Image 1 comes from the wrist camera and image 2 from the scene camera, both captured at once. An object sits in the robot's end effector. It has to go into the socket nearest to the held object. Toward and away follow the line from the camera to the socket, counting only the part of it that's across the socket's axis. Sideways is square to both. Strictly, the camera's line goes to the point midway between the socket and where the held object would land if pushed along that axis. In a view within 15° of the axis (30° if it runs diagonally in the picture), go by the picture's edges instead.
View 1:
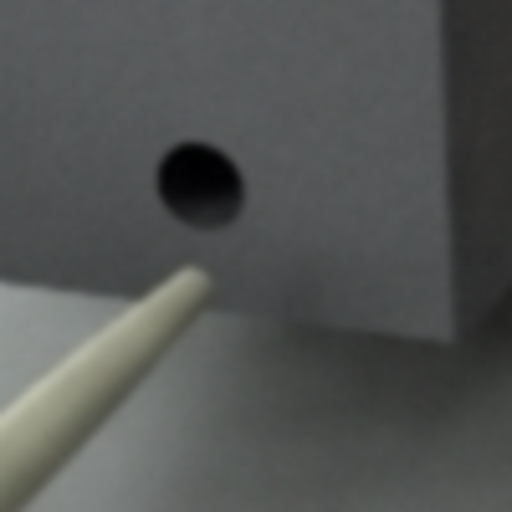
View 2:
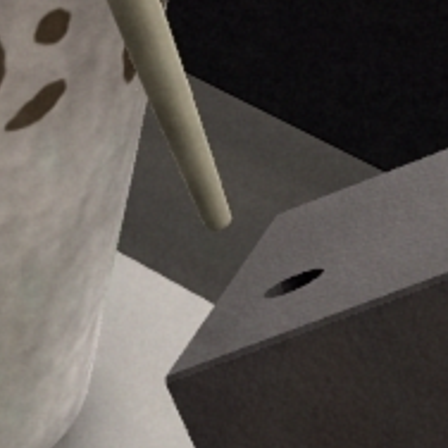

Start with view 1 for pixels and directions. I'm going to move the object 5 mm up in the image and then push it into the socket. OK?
No. Tilt the object's back end 7° away from the camera, pivoting on its leading end. Then make that move, and slide it straight in.
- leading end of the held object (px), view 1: x=196, y=286
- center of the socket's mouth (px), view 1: x=200, y=186
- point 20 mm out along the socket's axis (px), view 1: x=71, y=302
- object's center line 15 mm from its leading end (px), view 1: x=116, y=362
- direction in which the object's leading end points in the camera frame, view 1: [0.44, -0.31, 0.84]
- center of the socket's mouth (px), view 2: x=293, y=283
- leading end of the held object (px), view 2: x=219, y=226
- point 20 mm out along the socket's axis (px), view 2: x=211, y=99
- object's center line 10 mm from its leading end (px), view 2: x=184, y=132
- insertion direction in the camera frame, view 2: [0.40, 0.91, 0.15]
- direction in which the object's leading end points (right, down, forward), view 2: [0.33, 0.91, 0.26]
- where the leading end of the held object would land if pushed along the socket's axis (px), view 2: x=255, y=305
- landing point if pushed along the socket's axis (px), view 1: x=248, y=237
